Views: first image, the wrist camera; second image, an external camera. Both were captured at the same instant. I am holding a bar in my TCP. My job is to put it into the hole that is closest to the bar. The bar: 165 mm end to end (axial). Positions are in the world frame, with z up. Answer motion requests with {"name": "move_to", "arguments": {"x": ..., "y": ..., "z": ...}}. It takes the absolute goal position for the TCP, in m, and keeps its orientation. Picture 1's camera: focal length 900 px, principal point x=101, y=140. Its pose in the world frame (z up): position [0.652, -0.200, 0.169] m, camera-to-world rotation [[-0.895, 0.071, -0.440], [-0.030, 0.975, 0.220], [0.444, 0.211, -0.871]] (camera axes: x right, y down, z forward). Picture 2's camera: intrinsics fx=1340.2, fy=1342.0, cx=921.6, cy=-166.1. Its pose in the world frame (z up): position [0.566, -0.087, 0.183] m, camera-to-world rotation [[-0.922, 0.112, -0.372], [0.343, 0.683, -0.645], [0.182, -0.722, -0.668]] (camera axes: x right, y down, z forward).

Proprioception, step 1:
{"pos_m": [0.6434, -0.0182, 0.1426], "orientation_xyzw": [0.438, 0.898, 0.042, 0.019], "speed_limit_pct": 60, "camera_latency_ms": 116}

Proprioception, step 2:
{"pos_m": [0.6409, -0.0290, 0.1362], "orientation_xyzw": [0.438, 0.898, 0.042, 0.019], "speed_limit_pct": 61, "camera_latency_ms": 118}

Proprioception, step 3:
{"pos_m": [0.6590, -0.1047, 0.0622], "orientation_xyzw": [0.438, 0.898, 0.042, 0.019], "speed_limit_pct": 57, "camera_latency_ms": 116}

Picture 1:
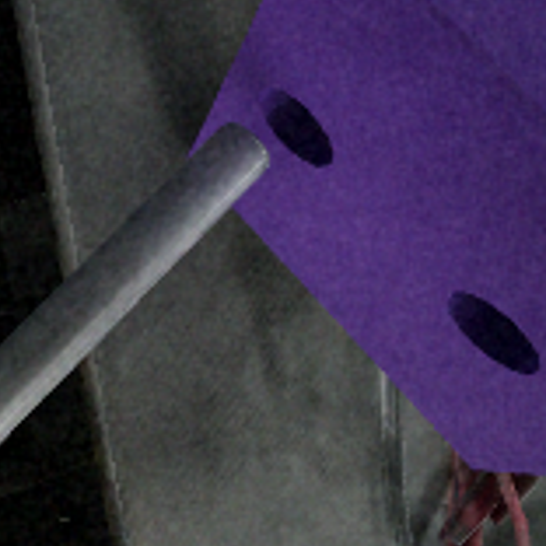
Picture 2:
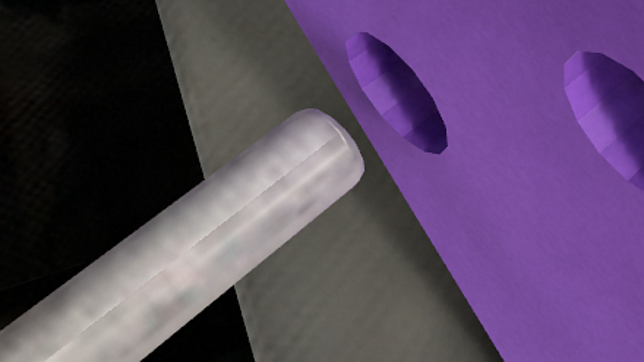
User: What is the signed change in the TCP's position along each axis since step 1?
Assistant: [0.0156, -0.0865, -0.0804]

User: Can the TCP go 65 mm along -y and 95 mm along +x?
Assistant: {"name": "move_to", "arguments": {"x": 0.7540, "y": -0.1697, "z": 0.0622}}
